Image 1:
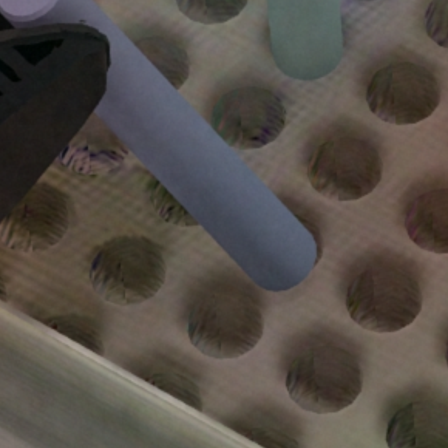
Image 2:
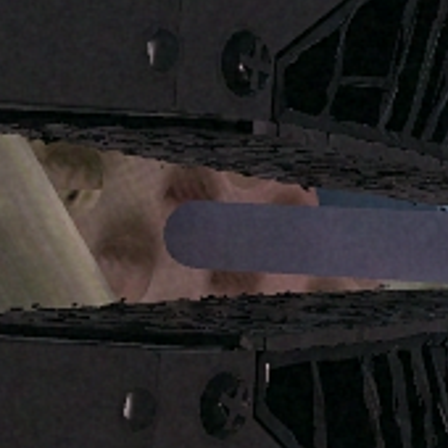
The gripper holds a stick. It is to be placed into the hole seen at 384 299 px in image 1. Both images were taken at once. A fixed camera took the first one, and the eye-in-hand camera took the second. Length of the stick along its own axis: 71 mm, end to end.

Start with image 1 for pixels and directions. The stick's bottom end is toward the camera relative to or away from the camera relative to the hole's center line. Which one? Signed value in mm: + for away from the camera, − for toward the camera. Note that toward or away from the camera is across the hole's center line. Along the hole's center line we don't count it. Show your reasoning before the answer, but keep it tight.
Image 1: leading end at (281, 257), hole at (384, 299)
Image 2: leading end at (198, 234), hole at (231, 295)
Let g be the gap along the axis, d the offset away from image 1's camera, and s the offset to the right in image 1
s ≈ -11.3 mm
In image 1 it looks 5.7 mm out along the axis: 0.51 g + 0.86 d + 0.02 s = 5.7
In image 2 it looks -4.3 mm out along the axis: 0.78 g + 0.12 d + 0.62 s = -4.3
Solving: g = 2.7 mm, d = 5.3 mm
=> 5.3
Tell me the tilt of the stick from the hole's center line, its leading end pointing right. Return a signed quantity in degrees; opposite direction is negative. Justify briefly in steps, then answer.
Leading end at (281, 257)
50 mm back along its center line: (107, 70)
If it were straight, that would be at (255, 12)
The difference has a component of 153.5 px left
At about 9.39 px/mm, that's 153.5 / 9.39 = 16.3 mm
Its tail end leans asin(16.3 / 50) = 19° that way, so its leading end points right
=> 19
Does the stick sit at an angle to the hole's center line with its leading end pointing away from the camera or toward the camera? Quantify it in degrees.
away, 5°
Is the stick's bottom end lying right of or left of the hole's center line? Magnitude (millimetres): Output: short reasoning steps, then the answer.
Leading end at (281, 257), hole at (384, 299)
Gap along the axis ≈ 2.6 mm
Pushed straight in, it lands at (283, 269)
Its miss has a component of 98.0 px left
Scale that way ≈ 8.71 px/mm
Offset = 98.0 / 8.71 = 11.3 mm
=> left, 11.3 mm
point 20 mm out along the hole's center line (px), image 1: (377, 207)
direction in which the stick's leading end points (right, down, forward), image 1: [0.36, 0.40, 0.84]
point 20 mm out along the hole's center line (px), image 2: (370, 303)
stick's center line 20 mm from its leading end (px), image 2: (296, 239)
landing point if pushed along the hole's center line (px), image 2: (179, 233)
